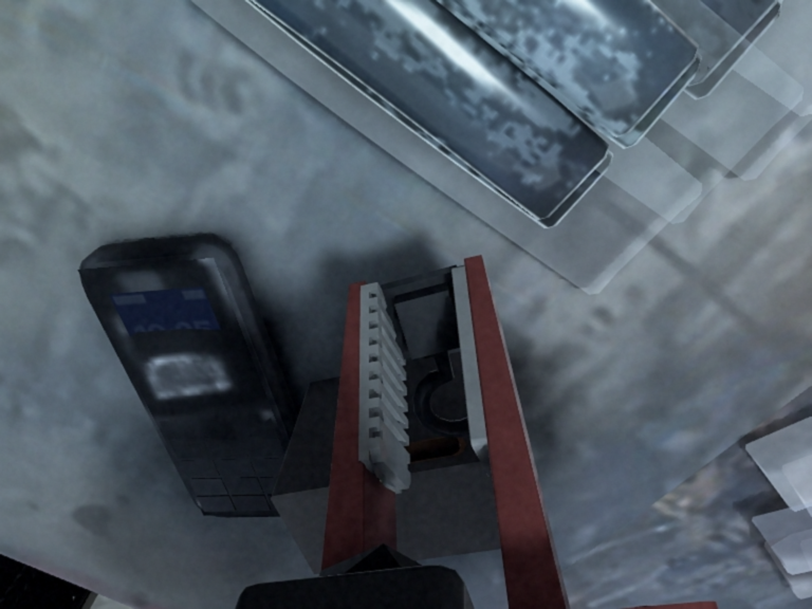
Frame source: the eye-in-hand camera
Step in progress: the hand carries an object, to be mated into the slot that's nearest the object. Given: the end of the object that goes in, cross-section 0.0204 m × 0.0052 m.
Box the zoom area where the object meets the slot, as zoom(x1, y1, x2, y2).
zoom(320, 210, 630, 520)
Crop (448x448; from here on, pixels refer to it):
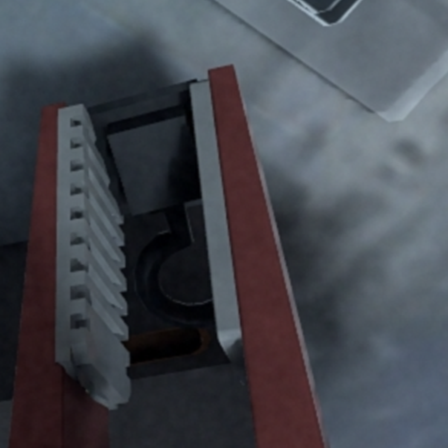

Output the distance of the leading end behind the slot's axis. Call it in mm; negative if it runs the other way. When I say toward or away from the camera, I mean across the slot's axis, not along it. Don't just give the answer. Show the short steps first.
Leading end at (207,325), slot at (144,347)
Gap along the axis ≈ 6.8 mm
Pushed straight in, it lands at (216,354)
Its miss has a component of 30.5 px toward the viewer
Scale that way ≈ 3.86 px/mm
Offset = 30.5 / 3.86 = 7.9 mm
=> -7.9

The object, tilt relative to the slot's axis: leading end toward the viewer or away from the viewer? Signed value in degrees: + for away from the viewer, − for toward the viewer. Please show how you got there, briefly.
If it were straight, the object would be seen about 48° from end-on
It's seen about 55° from end-on
Its tail end leans 55 - 48 = 7° away from the viewer, so its leading end points toward the viewer
=> -7

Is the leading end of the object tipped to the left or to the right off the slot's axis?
Left

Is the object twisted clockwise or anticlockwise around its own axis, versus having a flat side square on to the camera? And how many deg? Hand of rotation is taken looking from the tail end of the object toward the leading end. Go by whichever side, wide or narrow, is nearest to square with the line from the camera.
Clockwise, 5°

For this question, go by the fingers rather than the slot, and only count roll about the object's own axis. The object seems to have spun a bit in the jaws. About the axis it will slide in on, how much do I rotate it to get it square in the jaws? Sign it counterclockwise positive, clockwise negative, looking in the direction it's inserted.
-7°

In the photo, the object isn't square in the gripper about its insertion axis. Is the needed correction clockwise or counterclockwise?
Clockwise

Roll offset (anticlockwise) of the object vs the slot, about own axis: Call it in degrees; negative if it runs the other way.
5
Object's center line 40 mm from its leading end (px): (146,118)
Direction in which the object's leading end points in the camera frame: [0.27, 0.89, 0.36]
